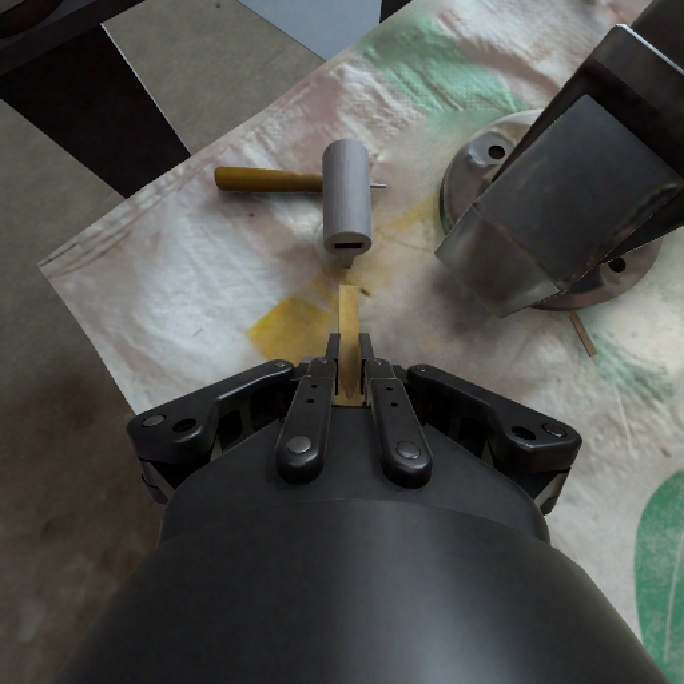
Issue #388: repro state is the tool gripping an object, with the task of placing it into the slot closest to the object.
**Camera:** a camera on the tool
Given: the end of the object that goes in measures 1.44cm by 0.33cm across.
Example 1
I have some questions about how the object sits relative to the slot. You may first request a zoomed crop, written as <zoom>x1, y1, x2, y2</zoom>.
<zoom>280, 220, 440, 380</zoom>
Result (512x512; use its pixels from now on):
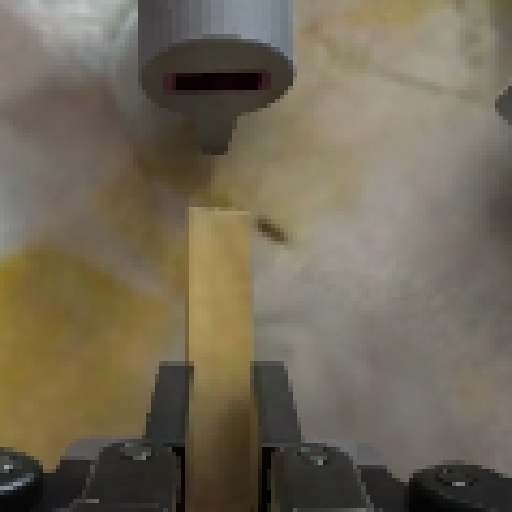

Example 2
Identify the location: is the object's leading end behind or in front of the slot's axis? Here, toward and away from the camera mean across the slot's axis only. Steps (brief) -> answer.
Leading end at [218, 209], slot at [216, 82]
Gap along the axis ≈ 23.0 mm
Pushed straight in, it lands at [215, 104]
Its miss has a component of 22.5 px away from the viewer
Scale that way ≈ 2.39 px/mm
Offset = 22.5 / 2.39 = 9.4 mm
So: Behind

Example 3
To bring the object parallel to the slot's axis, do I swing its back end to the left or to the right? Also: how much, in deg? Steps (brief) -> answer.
Leading end at [218, 209]
50 mm back along its center line: [221, 451]
If it were straight, that would be at [224, 451]
The difference has a component of 3.4 px to the left
At about 5.04 px/mm, that's 3.4 / 5.04 = 0.7 mm
Its back end leans asin(0.7 / 50) = 1° that way, so its leading end points to the right
So: 1° right

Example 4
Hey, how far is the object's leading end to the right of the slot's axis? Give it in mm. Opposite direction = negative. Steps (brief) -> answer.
Leading end at [218, 209], slot at [216, 82]
Gap along the axis ≈ 23.0 mm
Pushed straight in, it lands at [215, 104]
Its miss has a component of 2.1 px to the left
Scale that way ≈ 4.88 px/mm
Offset = 2.1 / 4.88 = 0.4 mm
So: -0.4
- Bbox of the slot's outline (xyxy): [170, 72, 263, 92]
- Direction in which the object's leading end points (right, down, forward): [-0.01, -0.99, 0.15]
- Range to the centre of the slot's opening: 17.3 cm
